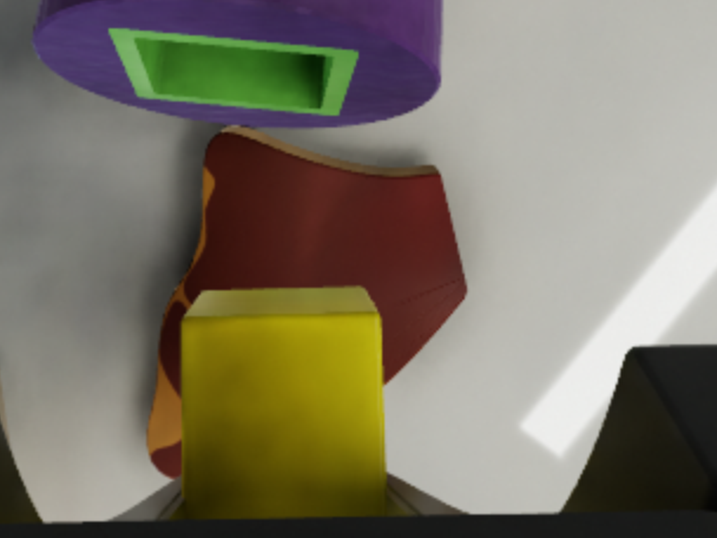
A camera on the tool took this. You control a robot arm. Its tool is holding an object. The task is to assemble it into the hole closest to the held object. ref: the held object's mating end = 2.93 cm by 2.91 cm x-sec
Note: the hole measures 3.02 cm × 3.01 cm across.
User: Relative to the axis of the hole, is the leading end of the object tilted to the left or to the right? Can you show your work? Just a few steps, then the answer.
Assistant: Leading end at (281, 300)
30 mm back along its center line: (287, 500)
If it were straight, that would be at (263, 510)
The difference has a component of 25.1 px to the right
At about 6.6 px/mm, that's 25.1 / 6.6 = 3.8 mm
Its tail end leans asin(3.8 / 30) = 7° that way, so its leading end points to the left
=> left
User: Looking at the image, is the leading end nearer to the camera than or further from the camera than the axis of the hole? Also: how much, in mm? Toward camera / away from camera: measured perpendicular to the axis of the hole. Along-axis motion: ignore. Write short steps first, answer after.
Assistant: Leading end at (281, 300), hole at (235, 76)
Gap along the axis ≈ 33.8 mm
Pushed straight in, it lands at (298, 96)
Its miss has a component of 13.9 px further from the camera
Scale that way ≈ 1.7 px/mm
Offset = 13.9 / 1.7 = 8.2 mm
=> further, 8.2 mm
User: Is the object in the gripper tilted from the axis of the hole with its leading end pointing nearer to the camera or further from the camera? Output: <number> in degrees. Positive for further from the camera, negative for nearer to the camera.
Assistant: -12
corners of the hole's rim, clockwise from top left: (133, 37), (334, 56), (321, 109), (154, 93)
